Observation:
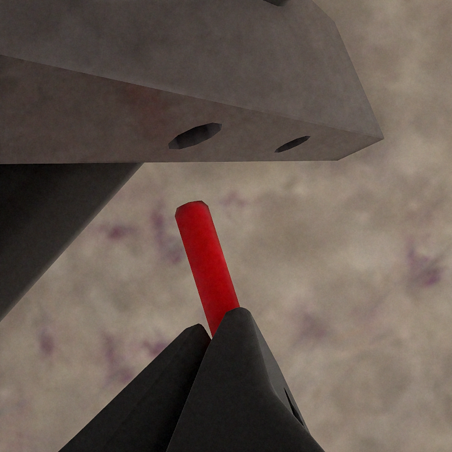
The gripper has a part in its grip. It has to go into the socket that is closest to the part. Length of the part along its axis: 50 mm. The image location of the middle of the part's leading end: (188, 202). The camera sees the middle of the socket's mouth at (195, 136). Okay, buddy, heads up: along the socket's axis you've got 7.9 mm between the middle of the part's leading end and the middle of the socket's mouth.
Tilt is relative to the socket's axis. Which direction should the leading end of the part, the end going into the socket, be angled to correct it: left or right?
left

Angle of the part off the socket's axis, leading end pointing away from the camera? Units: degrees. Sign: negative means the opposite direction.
0

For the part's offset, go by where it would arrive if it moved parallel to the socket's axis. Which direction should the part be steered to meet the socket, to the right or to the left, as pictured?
It should be steered to the right.

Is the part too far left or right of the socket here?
left

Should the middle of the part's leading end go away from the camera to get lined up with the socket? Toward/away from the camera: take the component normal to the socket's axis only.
no

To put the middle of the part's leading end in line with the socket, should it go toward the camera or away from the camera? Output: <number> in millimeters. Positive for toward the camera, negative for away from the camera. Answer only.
+8.5
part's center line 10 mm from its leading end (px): (205, 257)
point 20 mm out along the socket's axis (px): (242, 255)
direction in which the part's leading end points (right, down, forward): [-0.30, -0.95, 0.07]
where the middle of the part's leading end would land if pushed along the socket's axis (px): (172, 160)
